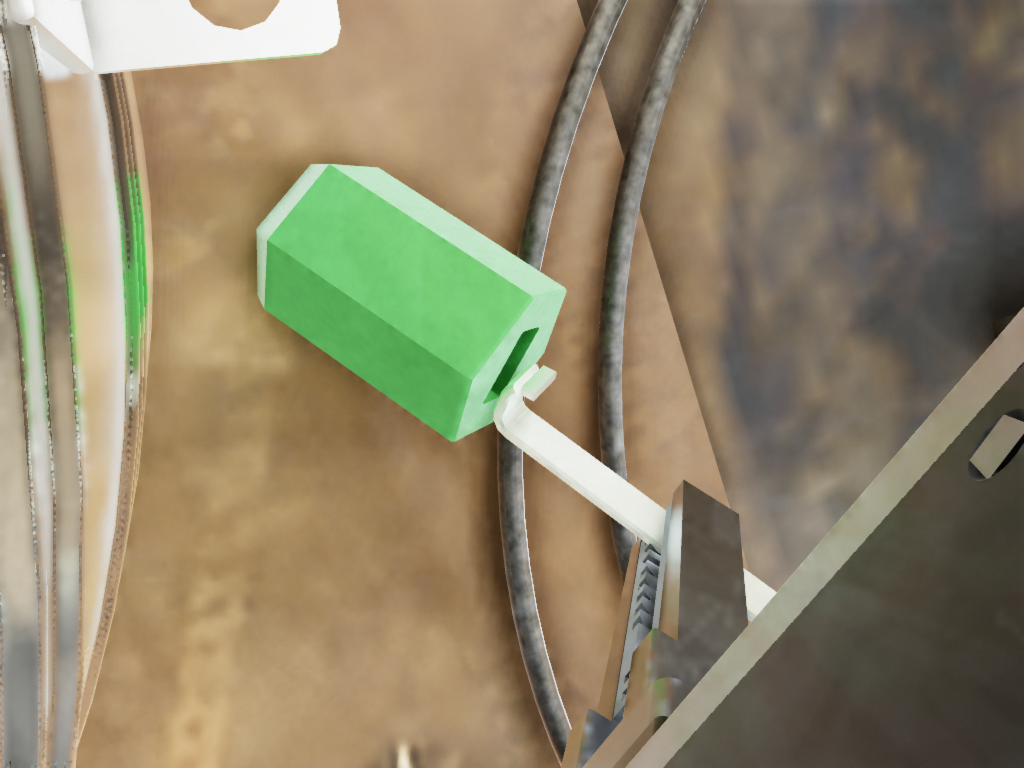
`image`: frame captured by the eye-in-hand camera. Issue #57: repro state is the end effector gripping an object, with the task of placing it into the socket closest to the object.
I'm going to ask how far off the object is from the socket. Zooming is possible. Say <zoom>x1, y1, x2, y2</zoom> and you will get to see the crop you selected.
<zoom>340, 240, 710, 610</zoom>
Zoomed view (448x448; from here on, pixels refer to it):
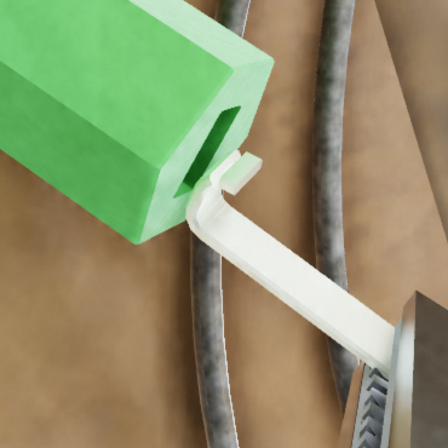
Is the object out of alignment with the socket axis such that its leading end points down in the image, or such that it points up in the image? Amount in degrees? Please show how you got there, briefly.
Leading end at (203, 180)
30 mm back along its center line: (359, 295)
If it were straight, that would be at (363, 289)
The difference has a component of 7.2 px down in the image
At about 6.58 px/mm, that's 7.2 / 6.58 = 1.1 mm
Its rear end leans asin(1.1 / 30) = 2° that way, so its leading end points up in the image
=> up, 2 degrees
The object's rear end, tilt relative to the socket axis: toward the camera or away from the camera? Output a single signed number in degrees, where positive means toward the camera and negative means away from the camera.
-3
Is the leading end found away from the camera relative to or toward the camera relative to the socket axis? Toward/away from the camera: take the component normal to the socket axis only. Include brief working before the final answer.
Leading end at (203, 180), socket at (207, 151)
Gap along the axis ≈ 0.9 mm
Pushed straight in, it lands at (199, 177)
Its miss has a component of 7.4 px away from the camera
Scale that way ≈ 1.53 px/mm
Offset = 7.4 / 1.53 = 4.8 mm
=> away
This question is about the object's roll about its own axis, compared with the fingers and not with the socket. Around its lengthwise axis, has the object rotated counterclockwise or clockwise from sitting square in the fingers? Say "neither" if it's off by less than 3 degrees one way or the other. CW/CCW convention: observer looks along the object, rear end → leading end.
counterclockwise
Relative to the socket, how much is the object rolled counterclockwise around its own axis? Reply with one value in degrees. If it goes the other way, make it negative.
27
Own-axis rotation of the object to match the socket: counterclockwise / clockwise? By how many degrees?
clockwise, 27 degrees
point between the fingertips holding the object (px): (416, 355)
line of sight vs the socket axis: 76 degrees
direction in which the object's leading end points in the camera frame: [-0.79, -0.58, 0.18]
